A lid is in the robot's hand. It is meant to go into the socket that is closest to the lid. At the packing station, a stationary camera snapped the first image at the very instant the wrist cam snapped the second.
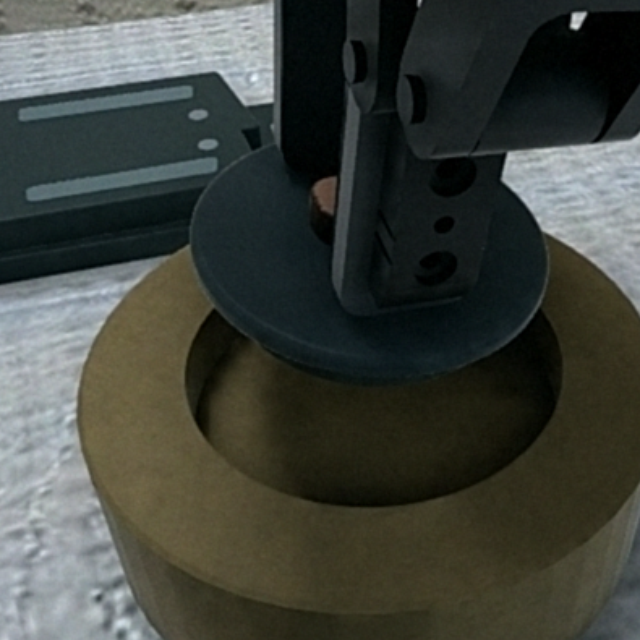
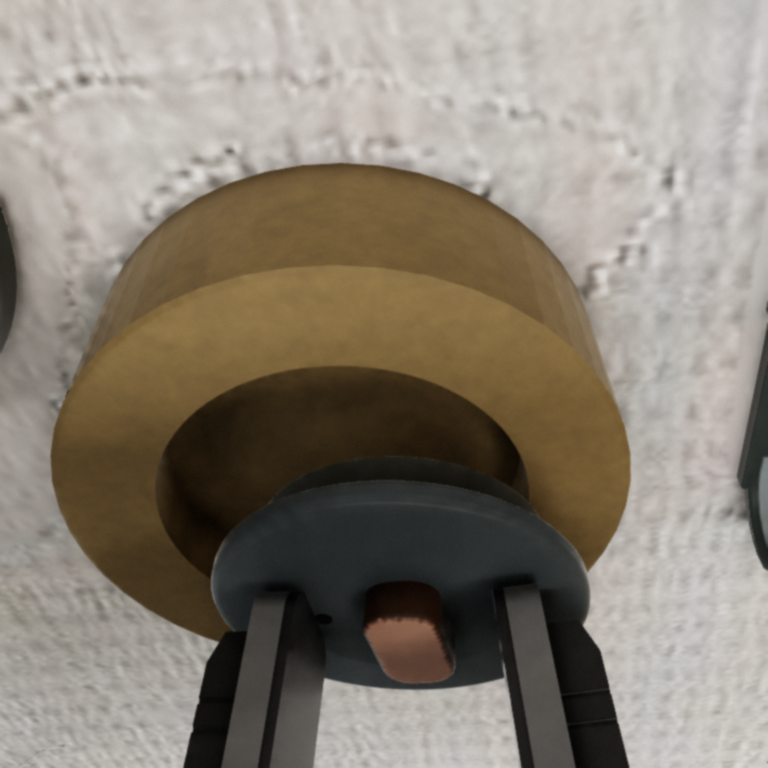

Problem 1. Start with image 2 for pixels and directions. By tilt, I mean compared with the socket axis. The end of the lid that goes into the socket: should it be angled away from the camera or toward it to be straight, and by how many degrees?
Away from the camera, 6°

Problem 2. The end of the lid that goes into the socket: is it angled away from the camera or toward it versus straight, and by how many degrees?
Toward the camera, 6°

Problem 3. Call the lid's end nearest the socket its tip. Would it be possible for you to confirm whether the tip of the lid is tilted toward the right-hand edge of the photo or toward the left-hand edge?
It is tilted toward the right-hand edge.

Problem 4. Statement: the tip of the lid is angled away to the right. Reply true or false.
true

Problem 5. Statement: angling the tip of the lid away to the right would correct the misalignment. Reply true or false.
false

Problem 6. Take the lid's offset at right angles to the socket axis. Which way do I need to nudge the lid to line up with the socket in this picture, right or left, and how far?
Left, 10.2 mm

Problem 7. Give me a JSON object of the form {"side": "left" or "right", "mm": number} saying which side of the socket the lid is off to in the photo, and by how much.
{"side": "right", "mm": 10.2}

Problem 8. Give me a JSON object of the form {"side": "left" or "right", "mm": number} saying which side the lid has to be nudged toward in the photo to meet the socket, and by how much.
{"side": "left", "mm": 10.2}
